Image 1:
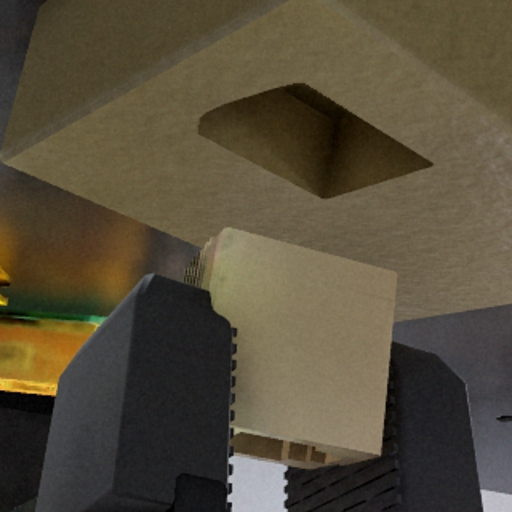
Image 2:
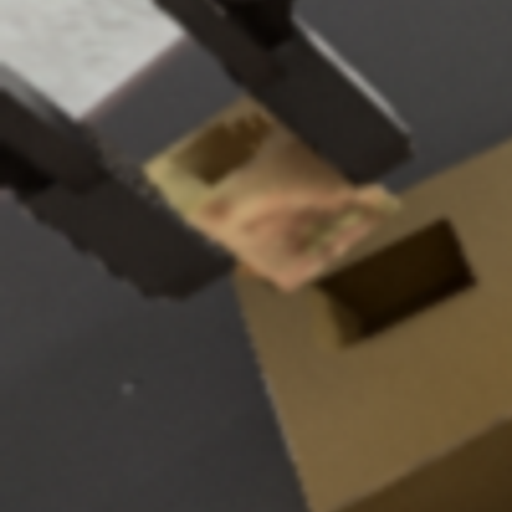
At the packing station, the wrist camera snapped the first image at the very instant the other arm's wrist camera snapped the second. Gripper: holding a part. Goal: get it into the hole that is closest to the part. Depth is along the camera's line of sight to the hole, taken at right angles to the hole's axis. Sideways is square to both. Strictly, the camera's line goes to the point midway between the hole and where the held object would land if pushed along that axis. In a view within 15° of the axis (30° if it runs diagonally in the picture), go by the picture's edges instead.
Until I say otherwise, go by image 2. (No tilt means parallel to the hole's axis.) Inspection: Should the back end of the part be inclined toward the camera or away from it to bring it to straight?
The back end should be inclined 1.7° toward the camera.
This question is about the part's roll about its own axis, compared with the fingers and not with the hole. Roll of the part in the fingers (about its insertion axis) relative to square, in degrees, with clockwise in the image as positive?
-9.0°
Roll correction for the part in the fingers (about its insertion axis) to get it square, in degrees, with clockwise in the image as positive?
9.0°
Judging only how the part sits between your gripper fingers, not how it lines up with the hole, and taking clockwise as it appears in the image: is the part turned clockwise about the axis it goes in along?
No
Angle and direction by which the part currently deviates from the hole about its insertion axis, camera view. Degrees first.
21.4° counterclockwise
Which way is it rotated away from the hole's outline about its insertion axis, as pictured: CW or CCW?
CCW
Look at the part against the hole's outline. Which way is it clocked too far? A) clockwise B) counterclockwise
B
